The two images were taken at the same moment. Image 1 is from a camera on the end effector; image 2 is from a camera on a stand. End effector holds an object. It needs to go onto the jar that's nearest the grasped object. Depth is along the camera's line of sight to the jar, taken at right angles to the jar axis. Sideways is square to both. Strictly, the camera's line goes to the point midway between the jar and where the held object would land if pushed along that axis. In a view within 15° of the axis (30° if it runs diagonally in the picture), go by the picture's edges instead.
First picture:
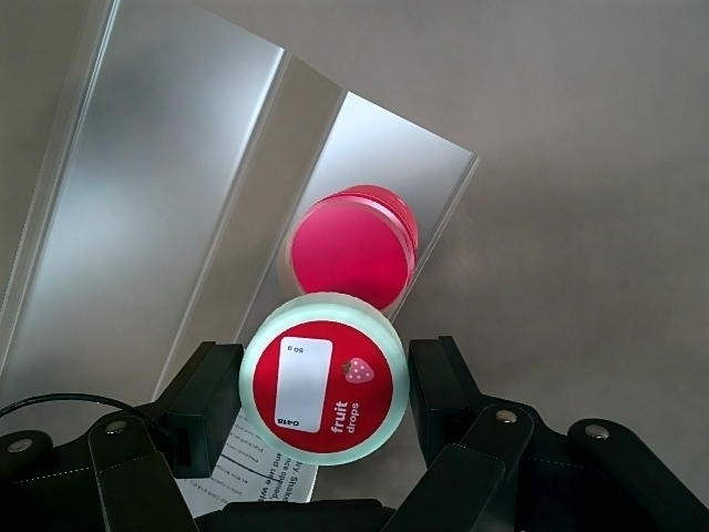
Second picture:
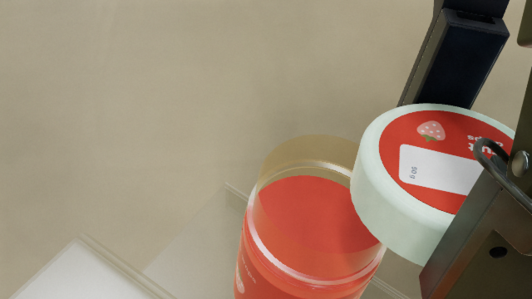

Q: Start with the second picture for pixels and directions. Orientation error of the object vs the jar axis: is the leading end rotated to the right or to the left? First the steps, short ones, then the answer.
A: Leading end at (438, 199)
10 mm back along its center line: (448, 177)
If it were straight, that would be at (451, 180)
The difference has a component of 4.1 px to the left
At about 3.56 px/mm, that's 4.1 / 3.56 = 1.2 mm
Its tail end leans asin(1.2 / 10) = 7° that way, so its leading end points to the right
=> right
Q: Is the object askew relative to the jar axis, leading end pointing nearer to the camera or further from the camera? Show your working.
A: If it were straight, the object would be seen about 42° from end-on
It's seen about 47° from end-on
Its tail end leans 47 - 42 = 5° further from the camera, so its leading end points nearer to the camera
=> nearer
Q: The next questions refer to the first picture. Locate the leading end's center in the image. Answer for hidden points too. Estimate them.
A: (327, 367)
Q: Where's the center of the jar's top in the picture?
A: (341, 272)
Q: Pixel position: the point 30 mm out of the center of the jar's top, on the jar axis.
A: (325, 297)
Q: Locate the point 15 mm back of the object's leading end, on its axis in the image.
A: (324, 385)
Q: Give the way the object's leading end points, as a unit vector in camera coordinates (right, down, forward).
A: [0.00, -0.16, 0.99]
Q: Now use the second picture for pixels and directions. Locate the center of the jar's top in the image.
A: (329, 188)
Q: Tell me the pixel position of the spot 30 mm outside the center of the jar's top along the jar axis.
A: (352, 127)
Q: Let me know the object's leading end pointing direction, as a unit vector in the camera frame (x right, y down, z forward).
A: [-0.07, 0.74, 0.67]
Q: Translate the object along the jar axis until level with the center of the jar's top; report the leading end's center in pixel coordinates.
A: (427, 216)
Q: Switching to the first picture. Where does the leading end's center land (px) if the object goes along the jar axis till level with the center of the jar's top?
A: (331, 356)
